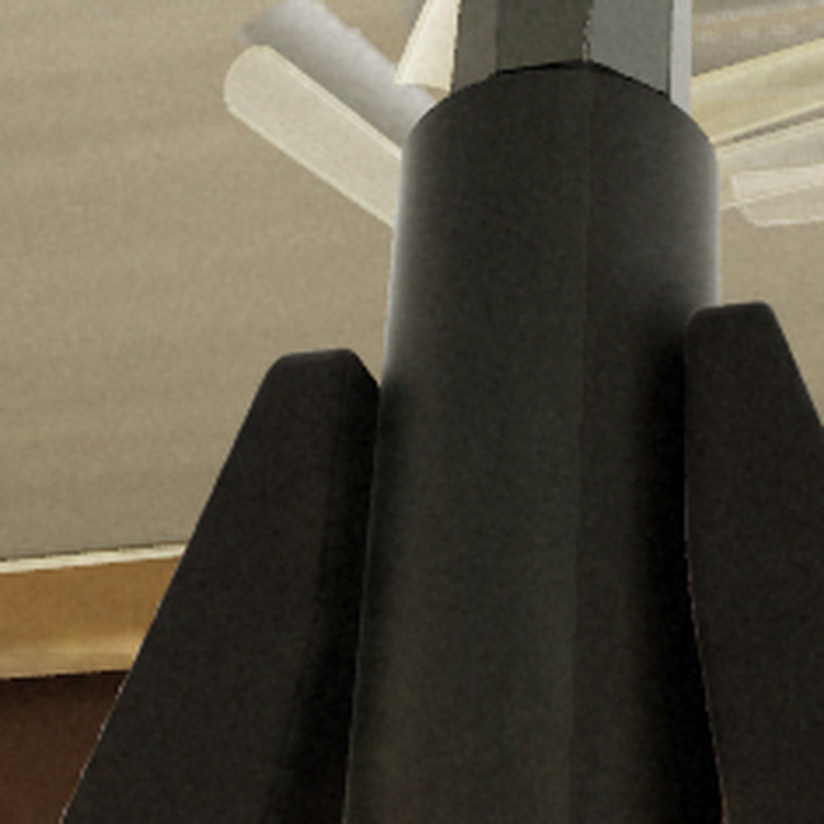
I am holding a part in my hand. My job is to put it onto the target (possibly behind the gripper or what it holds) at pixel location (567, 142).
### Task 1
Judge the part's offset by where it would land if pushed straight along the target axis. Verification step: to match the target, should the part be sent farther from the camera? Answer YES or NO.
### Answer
NO
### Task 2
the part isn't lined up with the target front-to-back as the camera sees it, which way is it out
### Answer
back, away from the camera
